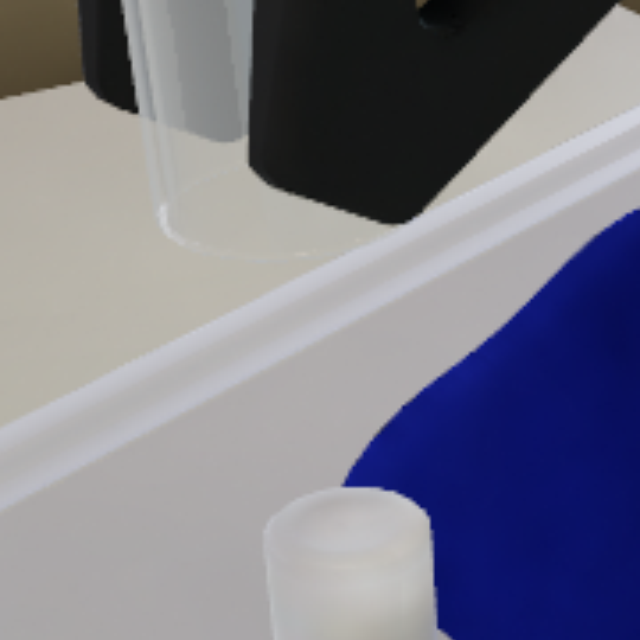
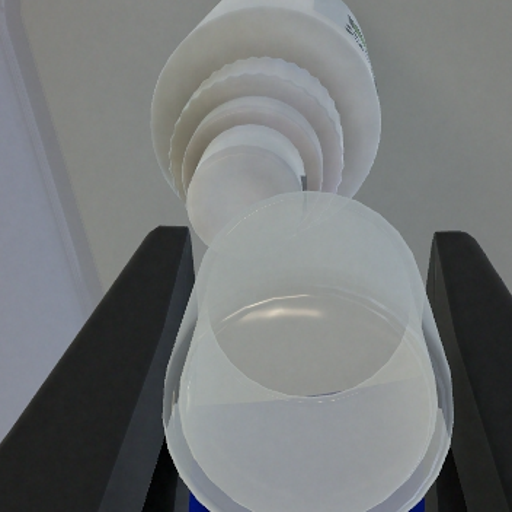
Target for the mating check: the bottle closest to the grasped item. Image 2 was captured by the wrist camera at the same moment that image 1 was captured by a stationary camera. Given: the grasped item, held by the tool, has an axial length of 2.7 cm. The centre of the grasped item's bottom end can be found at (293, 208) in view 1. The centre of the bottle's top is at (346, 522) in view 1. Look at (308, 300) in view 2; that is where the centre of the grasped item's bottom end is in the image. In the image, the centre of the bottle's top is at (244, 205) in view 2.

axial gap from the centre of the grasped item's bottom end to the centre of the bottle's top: 24.2 mm
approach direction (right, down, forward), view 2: [0.06, -0.28, 0.96]
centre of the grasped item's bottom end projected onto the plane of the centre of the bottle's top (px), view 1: (317, 478)
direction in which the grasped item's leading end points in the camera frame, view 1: [0.04, 0.85, 0.53]
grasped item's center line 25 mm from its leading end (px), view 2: (307, 410)

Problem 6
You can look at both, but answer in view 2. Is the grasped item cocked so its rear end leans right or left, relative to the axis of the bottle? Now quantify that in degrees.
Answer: 0 degrees
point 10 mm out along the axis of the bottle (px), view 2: (237, 230)
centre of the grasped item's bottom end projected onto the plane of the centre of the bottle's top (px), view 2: (311, 227)

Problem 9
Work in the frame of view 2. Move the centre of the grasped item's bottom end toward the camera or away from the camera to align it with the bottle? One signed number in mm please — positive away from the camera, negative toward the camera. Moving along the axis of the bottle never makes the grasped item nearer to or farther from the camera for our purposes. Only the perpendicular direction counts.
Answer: -1.4

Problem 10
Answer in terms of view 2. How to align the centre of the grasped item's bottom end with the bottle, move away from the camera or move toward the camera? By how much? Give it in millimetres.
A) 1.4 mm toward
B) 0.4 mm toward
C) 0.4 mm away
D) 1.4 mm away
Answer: A
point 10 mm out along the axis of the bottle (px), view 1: (337, 412)

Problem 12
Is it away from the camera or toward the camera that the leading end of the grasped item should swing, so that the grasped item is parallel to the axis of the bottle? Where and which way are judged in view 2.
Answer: toward
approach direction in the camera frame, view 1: [0.01, 0.85, 0.52]
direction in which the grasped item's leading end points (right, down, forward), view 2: [0.05, -0.25, 0.97]

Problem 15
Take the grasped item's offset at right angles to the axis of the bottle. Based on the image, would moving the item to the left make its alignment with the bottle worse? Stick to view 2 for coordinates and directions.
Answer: No

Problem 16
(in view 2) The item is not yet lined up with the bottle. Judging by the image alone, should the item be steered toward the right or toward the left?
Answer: Toward the left
